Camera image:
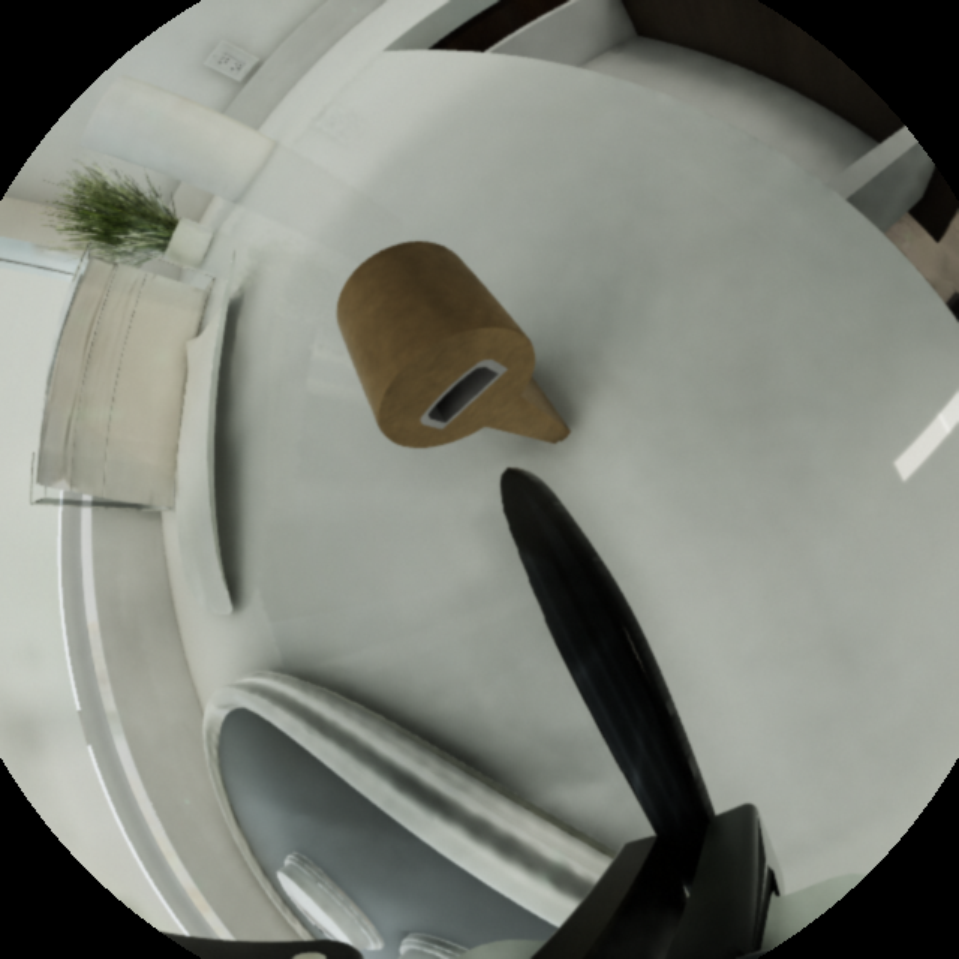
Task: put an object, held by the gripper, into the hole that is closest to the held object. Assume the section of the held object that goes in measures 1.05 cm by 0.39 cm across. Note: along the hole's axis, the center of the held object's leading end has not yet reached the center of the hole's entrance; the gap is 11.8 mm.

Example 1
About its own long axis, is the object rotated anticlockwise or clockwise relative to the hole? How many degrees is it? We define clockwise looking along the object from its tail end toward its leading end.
anticlockwise, 9.7°
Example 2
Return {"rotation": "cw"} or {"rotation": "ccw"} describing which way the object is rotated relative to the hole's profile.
{"rotation": "ccw"}
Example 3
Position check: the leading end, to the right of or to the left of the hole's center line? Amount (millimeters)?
right, 0.4 mm
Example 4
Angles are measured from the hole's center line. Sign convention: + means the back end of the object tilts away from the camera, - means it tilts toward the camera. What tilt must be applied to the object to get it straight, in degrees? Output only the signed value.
+1.5
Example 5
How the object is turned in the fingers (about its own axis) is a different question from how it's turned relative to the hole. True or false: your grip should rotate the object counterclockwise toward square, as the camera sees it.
False
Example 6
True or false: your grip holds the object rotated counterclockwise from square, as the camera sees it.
True
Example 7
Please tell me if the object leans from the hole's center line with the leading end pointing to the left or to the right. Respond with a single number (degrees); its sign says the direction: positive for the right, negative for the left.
1.2
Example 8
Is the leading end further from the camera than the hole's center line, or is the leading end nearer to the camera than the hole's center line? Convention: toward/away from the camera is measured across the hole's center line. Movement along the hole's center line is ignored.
further
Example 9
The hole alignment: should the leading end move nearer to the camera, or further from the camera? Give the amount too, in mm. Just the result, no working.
nearer, 8.1 mm
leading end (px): x=508, y=470
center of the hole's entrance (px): x=461, y=395
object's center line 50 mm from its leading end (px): x=652, y=746
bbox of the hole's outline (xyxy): [429, 367, 498, 422]
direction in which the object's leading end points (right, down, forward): [-0.42, -0.82, 0.38]
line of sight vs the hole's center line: 56.6°
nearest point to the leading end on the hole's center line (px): x=496, y=454
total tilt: 2.0°
